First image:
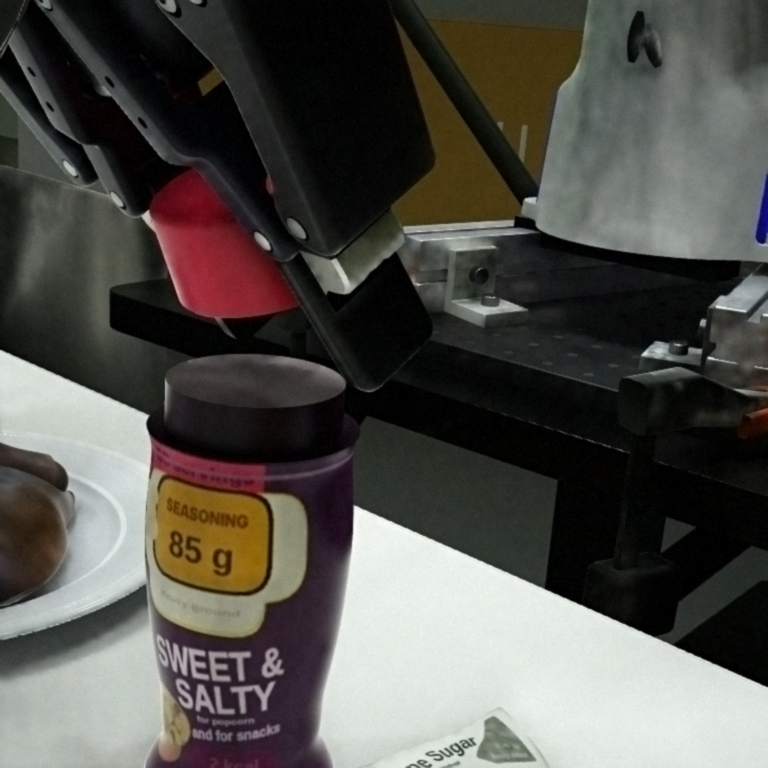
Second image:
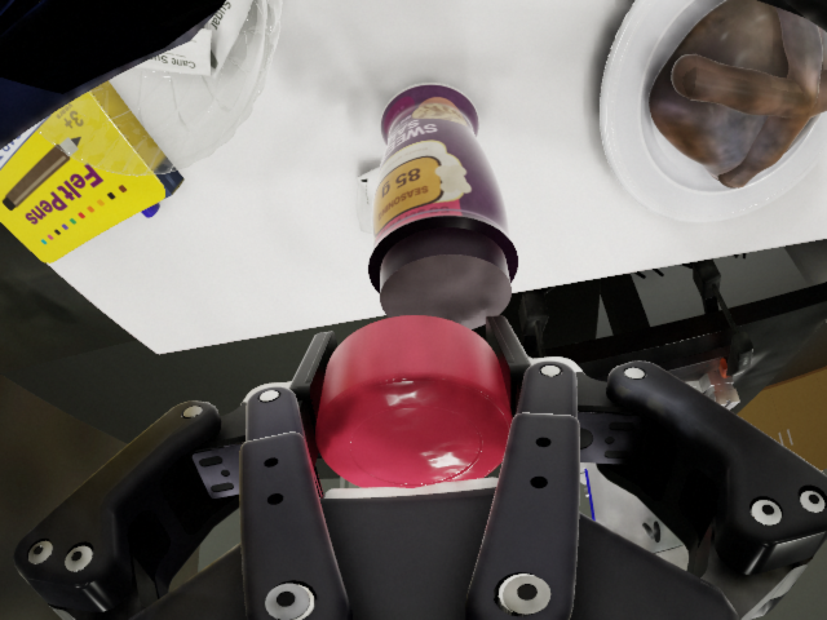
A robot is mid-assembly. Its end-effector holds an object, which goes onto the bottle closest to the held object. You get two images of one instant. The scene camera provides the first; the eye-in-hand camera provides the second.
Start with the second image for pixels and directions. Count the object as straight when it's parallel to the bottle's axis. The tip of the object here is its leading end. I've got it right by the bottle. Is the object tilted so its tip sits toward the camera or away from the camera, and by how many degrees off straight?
Tip away from the camera, 21.5°
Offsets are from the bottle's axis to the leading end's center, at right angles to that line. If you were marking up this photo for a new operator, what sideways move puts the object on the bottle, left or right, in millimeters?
Right, 11.0 mm
